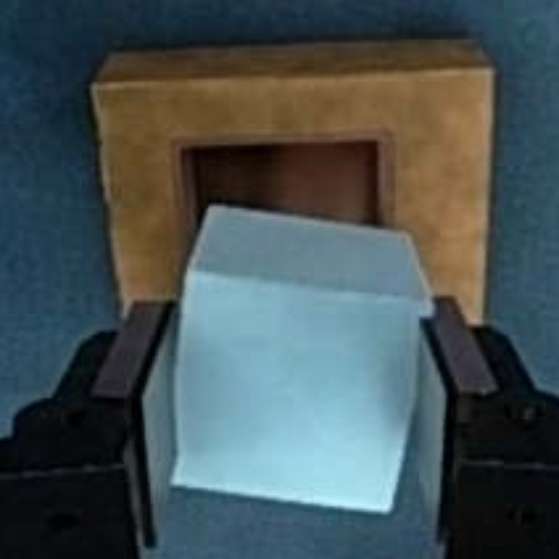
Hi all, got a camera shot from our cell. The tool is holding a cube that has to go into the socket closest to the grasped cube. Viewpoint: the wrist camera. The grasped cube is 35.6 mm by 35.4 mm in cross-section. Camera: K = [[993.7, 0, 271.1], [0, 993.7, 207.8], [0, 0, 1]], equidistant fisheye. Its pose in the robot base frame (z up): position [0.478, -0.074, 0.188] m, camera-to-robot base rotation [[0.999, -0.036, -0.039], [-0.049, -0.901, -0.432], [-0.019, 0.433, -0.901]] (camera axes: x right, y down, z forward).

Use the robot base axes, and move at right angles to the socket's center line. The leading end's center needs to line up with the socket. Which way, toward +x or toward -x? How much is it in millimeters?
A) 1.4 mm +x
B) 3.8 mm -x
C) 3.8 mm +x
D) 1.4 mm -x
D
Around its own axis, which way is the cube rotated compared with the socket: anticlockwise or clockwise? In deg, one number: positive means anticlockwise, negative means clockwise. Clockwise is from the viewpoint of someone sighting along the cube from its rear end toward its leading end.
-11
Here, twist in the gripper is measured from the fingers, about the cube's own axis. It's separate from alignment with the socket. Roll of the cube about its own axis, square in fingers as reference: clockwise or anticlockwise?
Clockwise
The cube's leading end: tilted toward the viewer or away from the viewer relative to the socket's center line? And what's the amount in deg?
11 deg away
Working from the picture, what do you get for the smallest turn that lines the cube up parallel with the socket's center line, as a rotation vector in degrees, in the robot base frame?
[11, 0, 0]
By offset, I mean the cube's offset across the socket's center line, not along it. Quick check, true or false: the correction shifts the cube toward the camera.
True
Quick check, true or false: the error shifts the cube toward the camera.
False
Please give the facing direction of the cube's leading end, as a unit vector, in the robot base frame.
[0.00, -0.19, -0.98]
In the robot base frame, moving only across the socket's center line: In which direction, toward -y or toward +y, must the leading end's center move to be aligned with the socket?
+y
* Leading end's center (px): (295, 311)
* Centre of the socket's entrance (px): (286, 234)
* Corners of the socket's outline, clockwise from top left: (179, 147), (385, 139), (384, 314), (196, 320)
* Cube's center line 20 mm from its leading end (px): (294, 355)
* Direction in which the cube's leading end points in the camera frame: [0.03, -0.26, 0.97]
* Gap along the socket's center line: 14.6 mm
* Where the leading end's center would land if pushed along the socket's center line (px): (295, 271)
